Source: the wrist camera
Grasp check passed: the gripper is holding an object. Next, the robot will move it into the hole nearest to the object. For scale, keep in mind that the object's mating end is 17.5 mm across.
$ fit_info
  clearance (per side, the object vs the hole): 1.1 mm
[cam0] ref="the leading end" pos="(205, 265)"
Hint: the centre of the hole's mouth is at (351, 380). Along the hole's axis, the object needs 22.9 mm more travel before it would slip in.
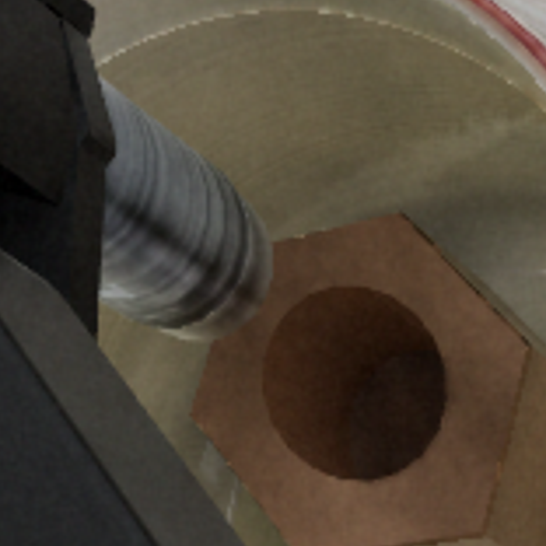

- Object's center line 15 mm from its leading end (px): (140, 219)
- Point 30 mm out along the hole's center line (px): (225, 290)
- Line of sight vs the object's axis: 28°
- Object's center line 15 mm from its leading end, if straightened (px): (136, 215)
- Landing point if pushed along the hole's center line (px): (300, 334)
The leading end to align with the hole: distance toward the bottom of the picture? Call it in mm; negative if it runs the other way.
6
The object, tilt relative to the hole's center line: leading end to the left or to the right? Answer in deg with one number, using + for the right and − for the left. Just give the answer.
-1
